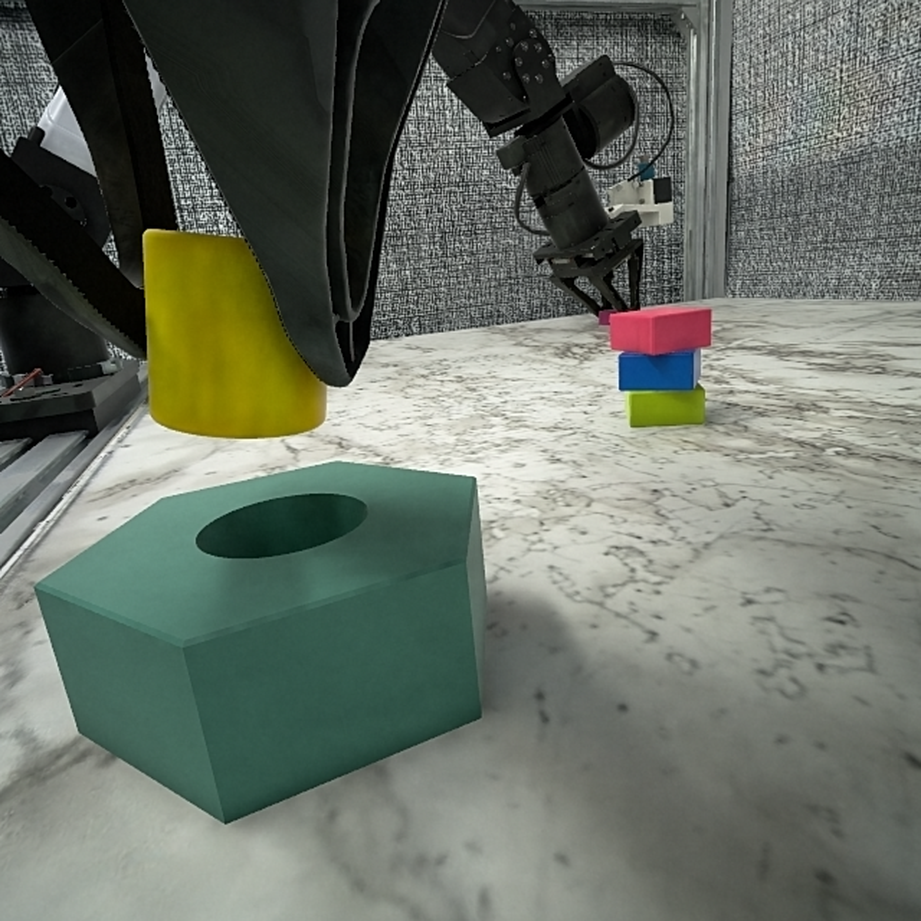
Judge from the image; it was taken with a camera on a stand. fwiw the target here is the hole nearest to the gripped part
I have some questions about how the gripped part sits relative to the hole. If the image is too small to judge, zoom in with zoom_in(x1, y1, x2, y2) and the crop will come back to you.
zoom_in(60, 230, 600, 770)
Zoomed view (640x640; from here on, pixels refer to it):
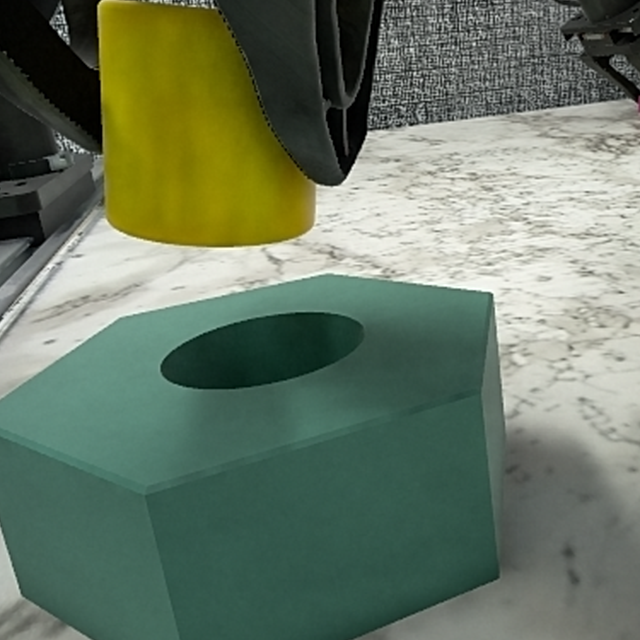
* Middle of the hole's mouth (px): (265, 346)
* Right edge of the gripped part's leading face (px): (314, 224)
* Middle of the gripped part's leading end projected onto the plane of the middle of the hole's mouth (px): (238, 345)
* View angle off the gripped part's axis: 76 deg
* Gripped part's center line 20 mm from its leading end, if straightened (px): (188, 88)
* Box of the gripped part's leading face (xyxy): [106, 201, 314, 249]
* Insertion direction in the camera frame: [0.09, 0.95, 0.28]
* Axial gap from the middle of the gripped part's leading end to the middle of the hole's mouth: 20.1 mm
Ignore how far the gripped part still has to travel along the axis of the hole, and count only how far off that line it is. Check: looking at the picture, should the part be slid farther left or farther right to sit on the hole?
Farther right
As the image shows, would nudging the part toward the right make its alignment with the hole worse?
No
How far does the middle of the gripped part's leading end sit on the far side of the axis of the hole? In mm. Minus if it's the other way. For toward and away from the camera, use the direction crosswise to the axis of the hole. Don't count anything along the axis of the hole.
2.7
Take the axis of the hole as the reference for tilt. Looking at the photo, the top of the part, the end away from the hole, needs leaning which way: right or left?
left
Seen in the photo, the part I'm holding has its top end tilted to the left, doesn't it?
No
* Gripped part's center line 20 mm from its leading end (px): (215, 88)
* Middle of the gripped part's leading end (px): (214, 223)
